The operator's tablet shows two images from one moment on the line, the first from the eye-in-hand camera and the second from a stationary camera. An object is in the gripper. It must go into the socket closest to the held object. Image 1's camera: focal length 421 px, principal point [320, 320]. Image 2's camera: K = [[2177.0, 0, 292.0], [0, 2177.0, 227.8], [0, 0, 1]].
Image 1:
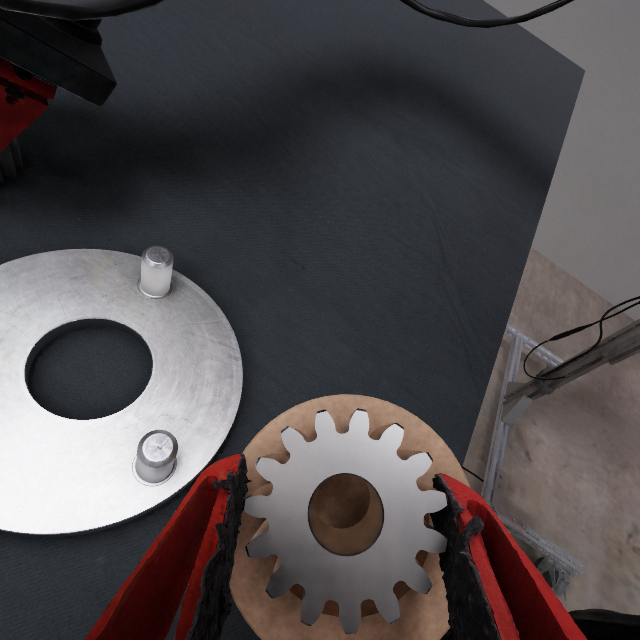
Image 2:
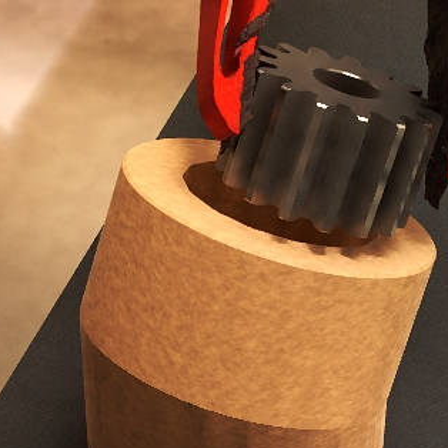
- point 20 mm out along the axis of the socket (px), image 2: [308, 117]
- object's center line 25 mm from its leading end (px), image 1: [345, 513]
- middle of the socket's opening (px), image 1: [348, 526]
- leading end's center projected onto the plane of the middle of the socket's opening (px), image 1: [340, 493]
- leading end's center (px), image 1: [341, 496]
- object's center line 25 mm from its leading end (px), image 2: [346, 86]
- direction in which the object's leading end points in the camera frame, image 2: [-0.30, 0.89, 0.34]
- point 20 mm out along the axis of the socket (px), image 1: [354, 546]

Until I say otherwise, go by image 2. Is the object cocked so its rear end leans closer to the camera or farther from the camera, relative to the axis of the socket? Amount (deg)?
closer, 1 degree

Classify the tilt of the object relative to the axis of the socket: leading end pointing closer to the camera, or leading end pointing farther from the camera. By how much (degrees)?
farther, 1 degree
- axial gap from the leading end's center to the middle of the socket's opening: 6.1 mm

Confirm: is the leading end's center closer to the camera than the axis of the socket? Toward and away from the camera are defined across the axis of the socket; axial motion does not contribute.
yes
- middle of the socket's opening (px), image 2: [281, 202]
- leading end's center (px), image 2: [310, 193]
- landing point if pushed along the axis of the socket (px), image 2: [302, 219]
